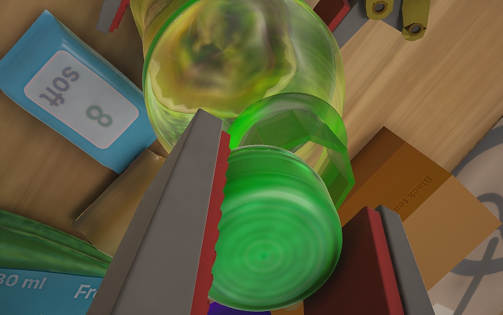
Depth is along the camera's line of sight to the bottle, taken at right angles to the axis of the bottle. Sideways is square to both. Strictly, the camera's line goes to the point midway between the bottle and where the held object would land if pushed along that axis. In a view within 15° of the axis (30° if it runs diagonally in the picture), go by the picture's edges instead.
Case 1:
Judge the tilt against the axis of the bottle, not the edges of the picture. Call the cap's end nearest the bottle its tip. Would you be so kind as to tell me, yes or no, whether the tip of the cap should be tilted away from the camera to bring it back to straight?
No

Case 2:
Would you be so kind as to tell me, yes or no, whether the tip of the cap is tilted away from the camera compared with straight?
Yes

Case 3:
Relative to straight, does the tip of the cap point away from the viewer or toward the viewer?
away

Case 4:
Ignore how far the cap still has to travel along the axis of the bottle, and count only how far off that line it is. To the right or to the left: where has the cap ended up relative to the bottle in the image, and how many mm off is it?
To the left, 10.8 mm

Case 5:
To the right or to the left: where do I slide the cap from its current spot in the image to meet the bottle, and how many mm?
To the right, 10.8 mm

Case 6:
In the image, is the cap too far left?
Yes

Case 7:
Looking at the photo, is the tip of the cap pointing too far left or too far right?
It's pointing too far right.
